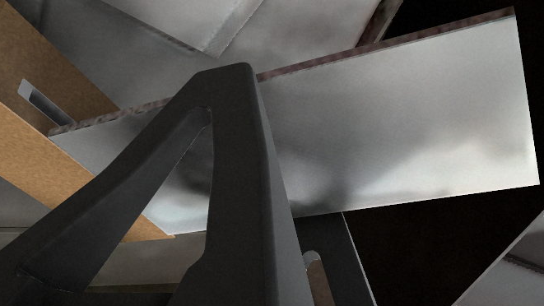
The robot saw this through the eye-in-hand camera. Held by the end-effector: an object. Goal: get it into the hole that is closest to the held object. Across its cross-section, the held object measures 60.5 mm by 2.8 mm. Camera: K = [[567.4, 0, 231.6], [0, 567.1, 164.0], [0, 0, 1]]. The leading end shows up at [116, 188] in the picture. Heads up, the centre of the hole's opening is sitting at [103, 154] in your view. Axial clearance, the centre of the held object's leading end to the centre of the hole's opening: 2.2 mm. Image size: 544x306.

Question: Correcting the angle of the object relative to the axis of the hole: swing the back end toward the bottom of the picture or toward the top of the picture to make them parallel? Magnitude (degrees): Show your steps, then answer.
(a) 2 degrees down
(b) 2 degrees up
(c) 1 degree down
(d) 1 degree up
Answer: Leading end at [116, 188]
50 mm back along its center line: [263, 160]
If it were straight, that would be at [262, 166]
The difference has a component of 5.9 px toward the top of the picture
At about 3.74 px/mm, that's 5.9 / 3.74 = 1.6 mm
Its back end leans asin(1.6 / 50) = 2° that way, so its leading end points toward the bottom of the picture
=> a

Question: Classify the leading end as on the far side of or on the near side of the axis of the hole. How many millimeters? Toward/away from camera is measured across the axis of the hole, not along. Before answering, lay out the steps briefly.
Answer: Leading end at [116, 188], hole at [103, 154]
Gap along the axis ≈ 2.2 mm
Pushed straight in, it lands at [110, 189]
Its miss has a component of 0.6 px to the far side
Scale that way ≈ 2.15 px/mm
Offset = 0.6 / 2.15 = 0.3 mm
=> Far side, 0.3 mm

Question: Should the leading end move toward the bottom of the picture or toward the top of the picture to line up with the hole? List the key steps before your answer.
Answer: Leading end at [116, 188], hole at [103, 154]
Gap along the axis ≈ 2.2 mm
Pushed straight in, it lands at [110, 189]
Its miss has a component of 35.8 px toward the bottom of the picture
Scale that way ≈ 3.24 px/mm
Offset = 35.8 / 3.24 = 11.0 mm
=> Up

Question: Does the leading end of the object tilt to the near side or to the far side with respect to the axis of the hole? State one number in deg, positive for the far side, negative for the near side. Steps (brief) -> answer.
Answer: Leading end at [116, 188]
50 mm back along its center line: [263, 160]
If it were straight, that would be at [262, 166]
The difference has a component of 2.4 px to the far side
At about 1.58 px/mm, that's 2.4 / 1.58 = 1.5 mm
Its back end leans asin(1.5 / 50) = 2° that way, so its leading end points to the near side
=> -2
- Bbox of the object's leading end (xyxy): [47, 129, 169, 235]
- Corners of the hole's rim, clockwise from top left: [33, 87], [161, 195], [158, 206], [28, 100]
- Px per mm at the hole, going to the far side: 2.2
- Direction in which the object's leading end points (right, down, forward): [-0.88, 0.17, 0.44]
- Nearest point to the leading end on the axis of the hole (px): [109, 153]
